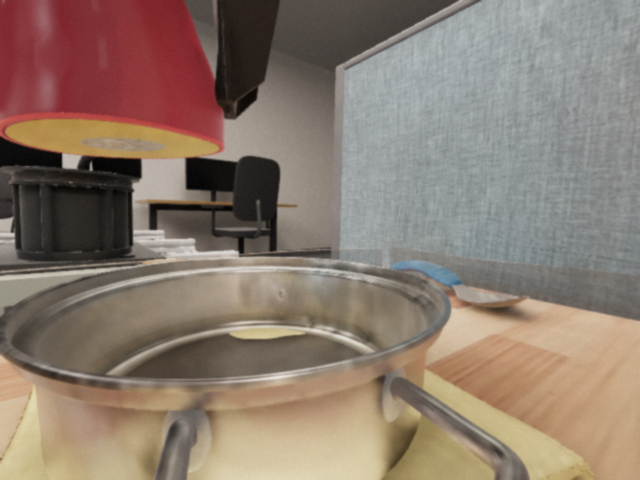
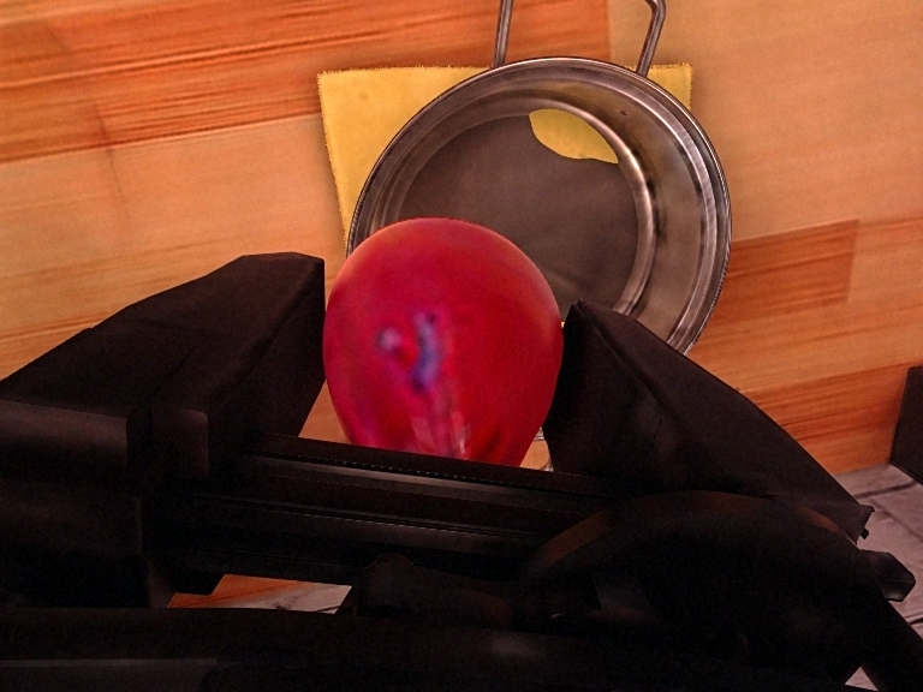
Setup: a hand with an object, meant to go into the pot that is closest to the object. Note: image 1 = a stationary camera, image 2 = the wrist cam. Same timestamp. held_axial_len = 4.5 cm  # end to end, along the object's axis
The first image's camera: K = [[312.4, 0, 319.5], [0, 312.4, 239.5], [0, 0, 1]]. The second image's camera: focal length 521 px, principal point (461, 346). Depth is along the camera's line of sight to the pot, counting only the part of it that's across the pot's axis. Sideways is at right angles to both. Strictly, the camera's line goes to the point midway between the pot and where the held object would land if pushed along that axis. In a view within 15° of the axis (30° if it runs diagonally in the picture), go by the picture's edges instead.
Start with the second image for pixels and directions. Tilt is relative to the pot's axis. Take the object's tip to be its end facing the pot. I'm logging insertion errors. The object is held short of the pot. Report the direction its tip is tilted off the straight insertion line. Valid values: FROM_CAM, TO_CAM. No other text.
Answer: FROM_CAM
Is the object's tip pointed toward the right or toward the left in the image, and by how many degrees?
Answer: Toward the right, 3°
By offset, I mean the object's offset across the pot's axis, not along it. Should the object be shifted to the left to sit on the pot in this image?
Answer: No
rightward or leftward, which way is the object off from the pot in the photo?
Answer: leftward
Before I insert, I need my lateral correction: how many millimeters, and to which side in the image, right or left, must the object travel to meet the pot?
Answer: 26.1 mm, right
